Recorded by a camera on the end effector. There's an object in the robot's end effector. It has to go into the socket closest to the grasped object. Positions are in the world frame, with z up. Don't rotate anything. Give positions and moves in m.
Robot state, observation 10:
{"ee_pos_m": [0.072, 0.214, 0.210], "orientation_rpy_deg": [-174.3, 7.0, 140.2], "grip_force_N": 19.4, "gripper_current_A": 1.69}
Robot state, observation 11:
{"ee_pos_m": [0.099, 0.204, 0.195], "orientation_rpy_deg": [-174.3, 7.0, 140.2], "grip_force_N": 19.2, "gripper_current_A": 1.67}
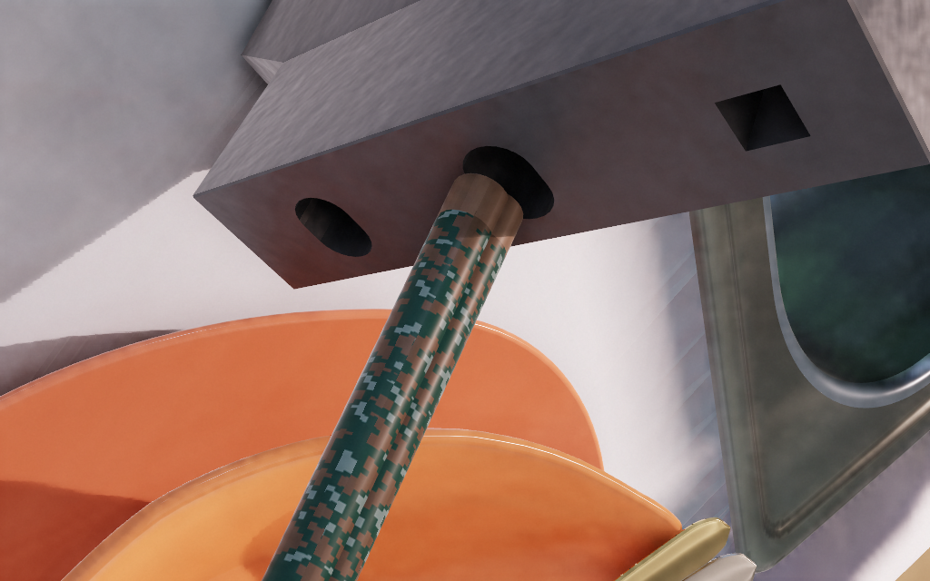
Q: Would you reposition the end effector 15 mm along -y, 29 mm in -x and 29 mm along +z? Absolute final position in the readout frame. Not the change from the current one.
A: [0.070, 0.189, 0.224]
